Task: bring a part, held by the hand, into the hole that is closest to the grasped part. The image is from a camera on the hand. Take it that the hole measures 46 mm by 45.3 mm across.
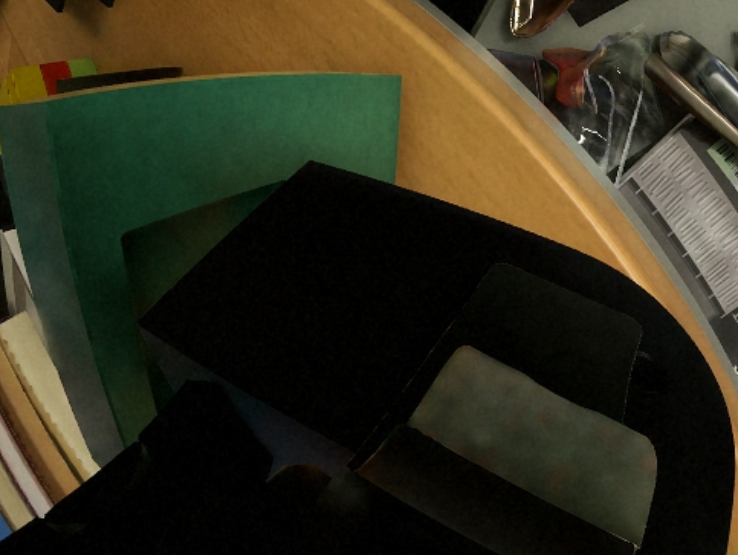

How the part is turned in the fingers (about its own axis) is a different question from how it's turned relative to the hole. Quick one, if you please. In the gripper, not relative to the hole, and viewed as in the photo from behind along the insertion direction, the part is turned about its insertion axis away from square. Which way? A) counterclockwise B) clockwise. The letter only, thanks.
A
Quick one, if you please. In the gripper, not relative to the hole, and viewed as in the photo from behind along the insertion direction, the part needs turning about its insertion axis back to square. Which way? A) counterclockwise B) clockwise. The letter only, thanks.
B
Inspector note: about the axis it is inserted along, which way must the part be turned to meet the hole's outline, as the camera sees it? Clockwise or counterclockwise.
clockwise
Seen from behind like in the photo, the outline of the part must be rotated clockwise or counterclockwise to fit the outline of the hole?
clockwise
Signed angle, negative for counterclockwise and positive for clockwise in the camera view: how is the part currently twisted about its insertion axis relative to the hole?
-17.8°
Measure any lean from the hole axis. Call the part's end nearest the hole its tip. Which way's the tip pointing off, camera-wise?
Toward the camera.
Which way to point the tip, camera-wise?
Away from the camera.
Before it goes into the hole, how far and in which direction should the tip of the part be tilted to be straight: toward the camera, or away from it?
10.3° away from the camera
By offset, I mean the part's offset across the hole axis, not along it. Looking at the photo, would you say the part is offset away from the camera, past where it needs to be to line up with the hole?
No
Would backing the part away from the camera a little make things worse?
No
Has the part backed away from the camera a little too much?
No
